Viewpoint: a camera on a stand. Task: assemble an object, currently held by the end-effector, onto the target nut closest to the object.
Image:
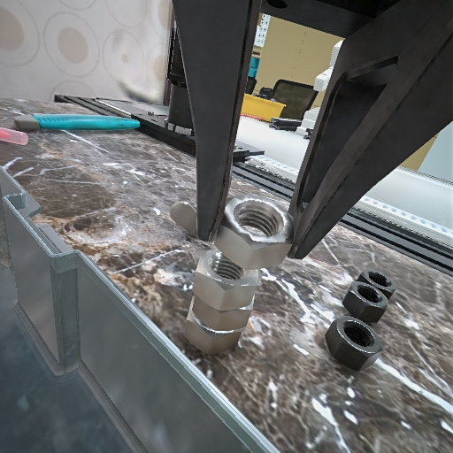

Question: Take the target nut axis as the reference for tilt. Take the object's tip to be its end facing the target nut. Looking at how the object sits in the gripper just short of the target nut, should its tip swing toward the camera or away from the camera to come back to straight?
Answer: Its tip should swing 15° toward the camera.
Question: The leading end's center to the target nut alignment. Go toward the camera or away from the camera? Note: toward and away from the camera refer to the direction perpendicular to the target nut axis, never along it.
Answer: away
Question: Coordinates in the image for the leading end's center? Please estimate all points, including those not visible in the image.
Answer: (249, 242)
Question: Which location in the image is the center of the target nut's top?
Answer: (229, 265)
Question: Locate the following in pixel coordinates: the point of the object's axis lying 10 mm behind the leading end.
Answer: (257, 222)
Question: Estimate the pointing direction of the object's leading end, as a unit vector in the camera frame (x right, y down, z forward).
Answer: [-0.21, 0.71, 0.68]
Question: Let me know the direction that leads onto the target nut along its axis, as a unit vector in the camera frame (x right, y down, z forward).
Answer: [-0.22, 0.86, 0.47]
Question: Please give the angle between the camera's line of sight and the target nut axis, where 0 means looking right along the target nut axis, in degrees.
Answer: 55°
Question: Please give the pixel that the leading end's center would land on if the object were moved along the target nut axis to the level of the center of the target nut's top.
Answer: (239, 274)
